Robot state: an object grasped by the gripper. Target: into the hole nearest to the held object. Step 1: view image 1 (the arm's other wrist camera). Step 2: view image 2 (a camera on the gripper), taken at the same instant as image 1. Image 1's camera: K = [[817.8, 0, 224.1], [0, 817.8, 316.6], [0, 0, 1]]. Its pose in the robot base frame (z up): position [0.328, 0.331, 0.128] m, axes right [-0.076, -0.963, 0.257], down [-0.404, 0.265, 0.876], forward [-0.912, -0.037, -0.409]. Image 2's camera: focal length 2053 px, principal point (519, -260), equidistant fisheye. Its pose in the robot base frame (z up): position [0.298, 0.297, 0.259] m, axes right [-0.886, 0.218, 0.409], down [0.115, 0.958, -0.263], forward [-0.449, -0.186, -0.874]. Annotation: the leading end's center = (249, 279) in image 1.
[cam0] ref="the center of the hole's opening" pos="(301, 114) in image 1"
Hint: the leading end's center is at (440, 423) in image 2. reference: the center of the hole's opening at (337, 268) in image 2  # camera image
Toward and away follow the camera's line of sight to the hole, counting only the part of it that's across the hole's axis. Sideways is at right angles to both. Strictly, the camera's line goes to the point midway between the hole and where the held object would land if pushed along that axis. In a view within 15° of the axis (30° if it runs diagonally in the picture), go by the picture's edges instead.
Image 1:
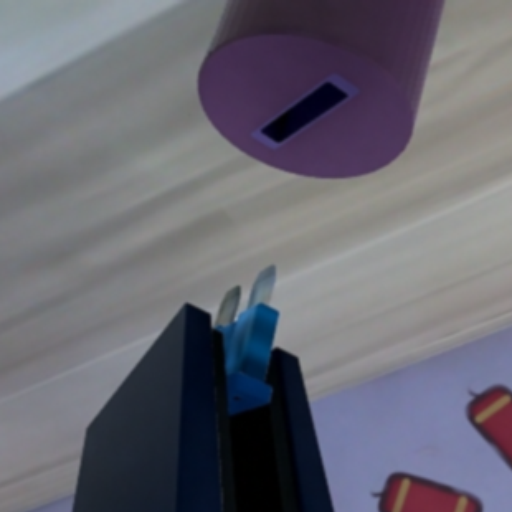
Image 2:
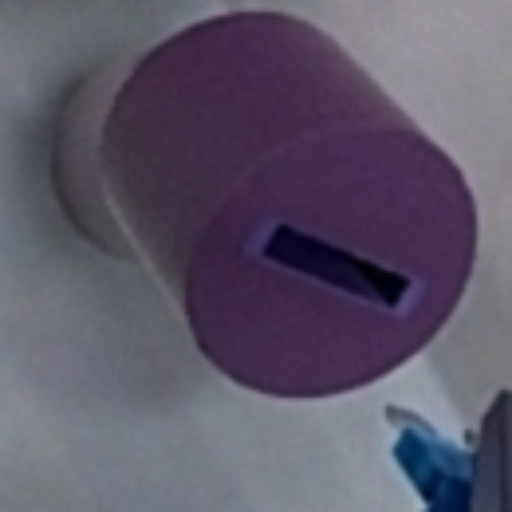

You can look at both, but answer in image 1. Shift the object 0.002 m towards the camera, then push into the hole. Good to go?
Not yet. That move goes the wrong way. Swing the object's rear end 2.3° away from the camera, pivoting on its leading end. Roll it 2.7° clockwise, as seen from its rear end. Shift the object 0.002 m away from the camera. Then push it straight in.

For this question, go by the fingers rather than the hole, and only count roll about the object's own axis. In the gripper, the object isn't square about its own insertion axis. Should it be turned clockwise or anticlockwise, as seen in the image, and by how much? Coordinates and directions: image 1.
clockwise, 2.1°

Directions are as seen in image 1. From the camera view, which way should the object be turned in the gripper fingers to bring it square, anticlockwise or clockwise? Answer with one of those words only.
clockwise
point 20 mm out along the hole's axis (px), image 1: (266, 225)
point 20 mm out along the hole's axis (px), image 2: (418, 366)
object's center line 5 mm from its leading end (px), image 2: (462, 451)
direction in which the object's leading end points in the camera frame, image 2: [-0.43, -0.24, 0.87]
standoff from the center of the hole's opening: 0.030 m
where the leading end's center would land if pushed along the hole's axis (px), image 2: (315, 269)
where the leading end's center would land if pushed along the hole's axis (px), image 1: (304, 104)
